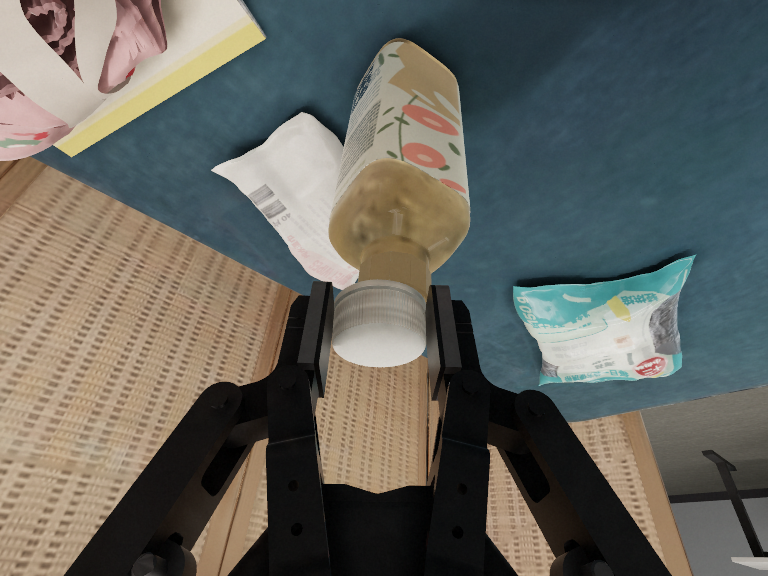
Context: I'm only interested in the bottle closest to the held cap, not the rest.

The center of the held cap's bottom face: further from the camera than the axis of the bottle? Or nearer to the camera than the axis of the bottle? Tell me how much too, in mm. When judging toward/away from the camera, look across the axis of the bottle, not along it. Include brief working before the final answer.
Leading end at [379, 307], bottle at [392, 304]
Gap along the axis ≈ 3.7 mm
Pushed straight on, it lands at [380, 300]
Its miss has a component of 3.0 px nearer to the camera
Scale that way ≈ 1.35 px/mm
Offset = 3.0 / 1.35 = 2.2 mm
So: nearer, 2.2 mm

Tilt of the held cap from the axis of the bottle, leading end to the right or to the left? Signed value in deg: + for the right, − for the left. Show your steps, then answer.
Leading end at [379, 307]
10 mm back along its center line: [379, 328]
If it were straight, that would be at [378, 328]
The difference has a component of 1.3 px to the right
At about 2.52 px/mm, that's 1.3 / 2.52 = 0.5 mm
Its rear end leans asin(0.5 / 10) = 3° that way, so its leading end points to the left
So: -3
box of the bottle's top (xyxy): [354, 280, 430, 323]
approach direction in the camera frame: [0.06, -0.80, 0.60]
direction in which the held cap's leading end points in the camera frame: [0.01, -0.80, 0.60]
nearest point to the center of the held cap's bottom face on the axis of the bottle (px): [392, 311]
